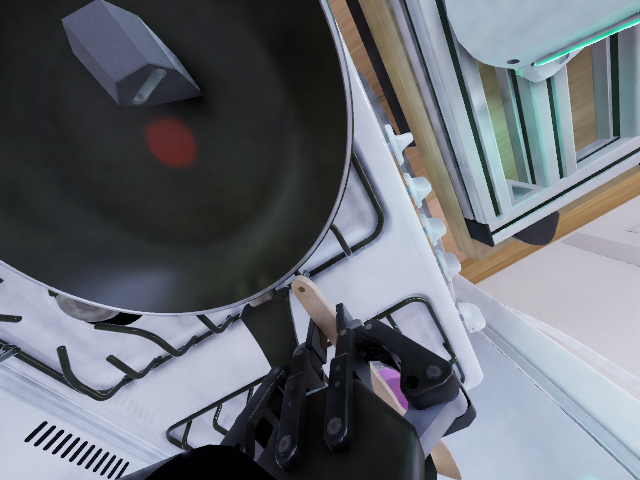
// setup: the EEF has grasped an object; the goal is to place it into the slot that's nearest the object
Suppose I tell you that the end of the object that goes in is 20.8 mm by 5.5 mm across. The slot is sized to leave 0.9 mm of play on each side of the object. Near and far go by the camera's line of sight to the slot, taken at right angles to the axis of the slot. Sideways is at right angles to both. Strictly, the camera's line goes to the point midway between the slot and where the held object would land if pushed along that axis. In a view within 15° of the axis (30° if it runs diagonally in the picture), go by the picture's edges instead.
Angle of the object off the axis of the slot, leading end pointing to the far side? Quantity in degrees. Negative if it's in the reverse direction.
3
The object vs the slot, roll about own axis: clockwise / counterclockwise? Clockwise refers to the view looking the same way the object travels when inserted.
counterclockwise
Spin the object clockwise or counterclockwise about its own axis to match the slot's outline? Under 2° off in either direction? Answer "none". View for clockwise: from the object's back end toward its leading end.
clockwise
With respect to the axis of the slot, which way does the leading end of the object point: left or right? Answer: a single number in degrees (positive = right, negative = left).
2
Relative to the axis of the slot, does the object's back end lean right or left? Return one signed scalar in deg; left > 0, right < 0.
2
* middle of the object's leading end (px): (296, 277)
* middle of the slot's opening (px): (148, 87)
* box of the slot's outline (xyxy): [134, 72, 163, 101]
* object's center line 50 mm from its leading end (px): (328, 321)
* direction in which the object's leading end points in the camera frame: [-0.52, -0.80, -0.30]
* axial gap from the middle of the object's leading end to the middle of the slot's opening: 143.9 mm
